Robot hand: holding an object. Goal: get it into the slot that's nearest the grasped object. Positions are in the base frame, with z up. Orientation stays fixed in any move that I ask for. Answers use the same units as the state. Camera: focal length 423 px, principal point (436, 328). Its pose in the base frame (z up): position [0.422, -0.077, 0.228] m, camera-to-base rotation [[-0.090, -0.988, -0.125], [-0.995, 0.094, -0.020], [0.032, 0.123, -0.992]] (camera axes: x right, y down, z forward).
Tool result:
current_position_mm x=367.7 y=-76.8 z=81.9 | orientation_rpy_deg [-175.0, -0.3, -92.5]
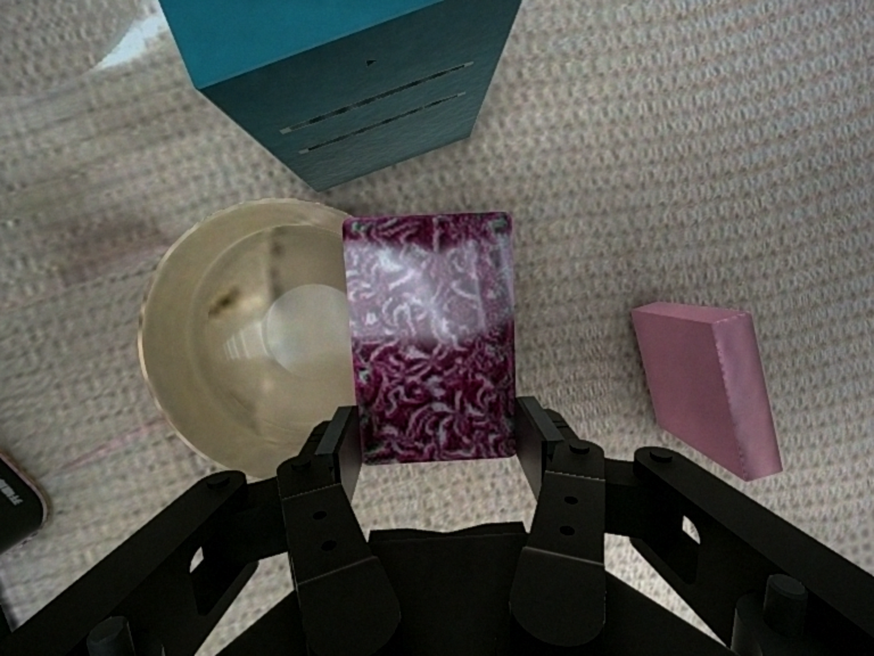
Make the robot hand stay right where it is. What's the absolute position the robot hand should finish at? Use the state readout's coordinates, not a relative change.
x=367.7 y=-76.8 z=81.9
